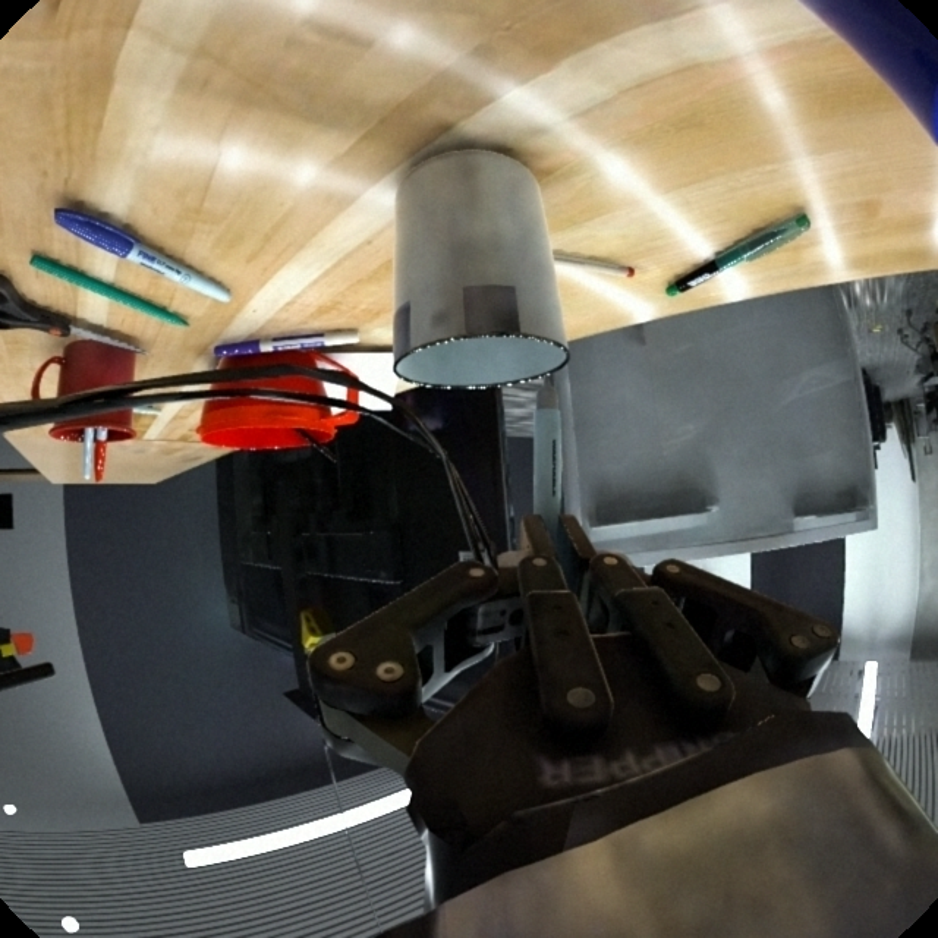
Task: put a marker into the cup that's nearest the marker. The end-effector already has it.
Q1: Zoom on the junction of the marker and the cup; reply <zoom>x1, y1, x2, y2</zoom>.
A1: <zoom>150, 120, 730, 700</zoom>
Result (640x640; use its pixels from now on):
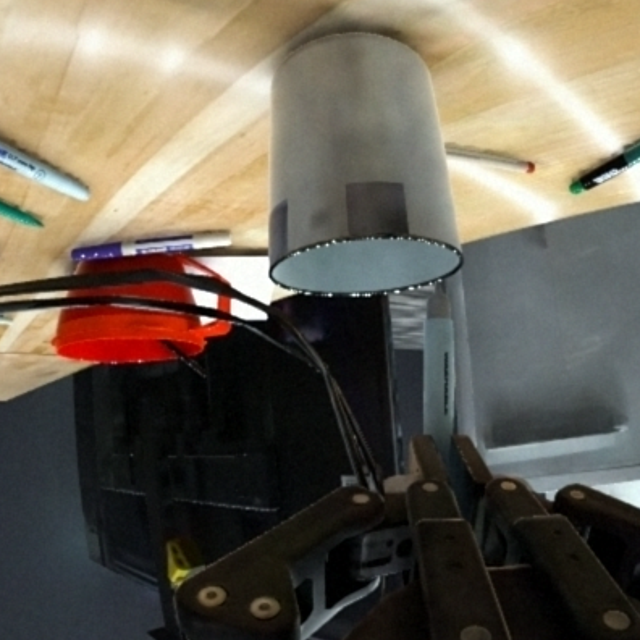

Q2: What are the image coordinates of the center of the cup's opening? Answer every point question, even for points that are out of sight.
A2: (366, 272)

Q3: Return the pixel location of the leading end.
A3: (437, 282)

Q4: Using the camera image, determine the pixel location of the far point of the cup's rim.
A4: (373, 294)

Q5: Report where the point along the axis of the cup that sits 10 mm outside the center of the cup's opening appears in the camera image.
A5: (368, 297)

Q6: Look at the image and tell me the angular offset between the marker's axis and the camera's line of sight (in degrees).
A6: 72°

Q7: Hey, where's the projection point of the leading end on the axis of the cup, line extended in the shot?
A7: (367, 289)

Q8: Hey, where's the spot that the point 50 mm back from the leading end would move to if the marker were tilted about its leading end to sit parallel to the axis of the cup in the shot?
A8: (449, 419)

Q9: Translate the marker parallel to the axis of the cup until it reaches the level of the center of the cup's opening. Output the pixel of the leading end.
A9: (435, 265)

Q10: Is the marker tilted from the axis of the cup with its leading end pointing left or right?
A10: right

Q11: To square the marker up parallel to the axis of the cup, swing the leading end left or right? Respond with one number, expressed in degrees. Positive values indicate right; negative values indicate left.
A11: -5

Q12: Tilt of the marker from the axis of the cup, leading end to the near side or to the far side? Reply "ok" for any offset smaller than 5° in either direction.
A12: ok

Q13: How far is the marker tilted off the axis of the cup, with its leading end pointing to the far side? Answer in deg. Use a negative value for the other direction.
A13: 3
